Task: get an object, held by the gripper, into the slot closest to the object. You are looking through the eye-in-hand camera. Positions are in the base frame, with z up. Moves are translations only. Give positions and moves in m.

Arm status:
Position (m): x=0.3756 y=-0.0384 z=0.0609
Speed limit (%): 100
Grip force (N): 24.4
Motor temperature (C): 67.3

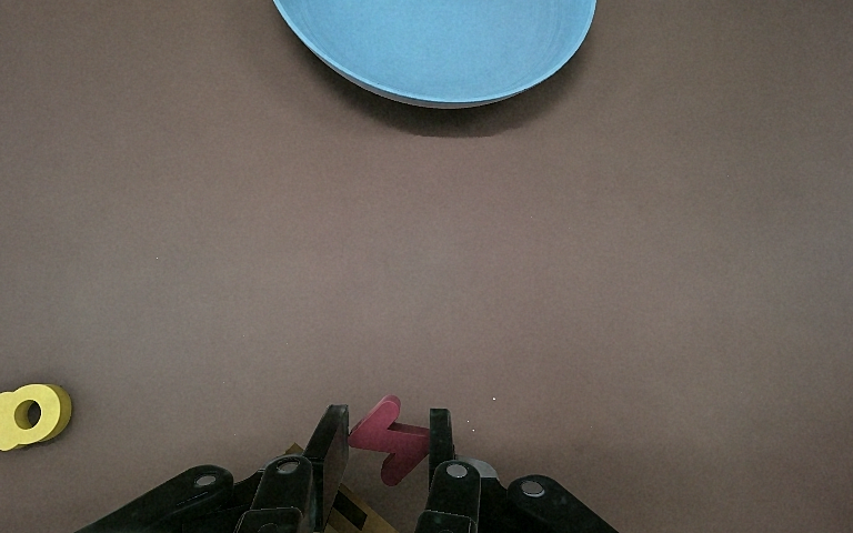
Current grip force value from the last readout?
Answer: 24.4 N
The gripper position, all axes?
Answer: x=0.3756 y=-0.0384 z=0.0609
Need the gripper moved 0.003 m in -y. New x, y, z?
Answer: x=0.3756 y=-0.0414 z=0.0609
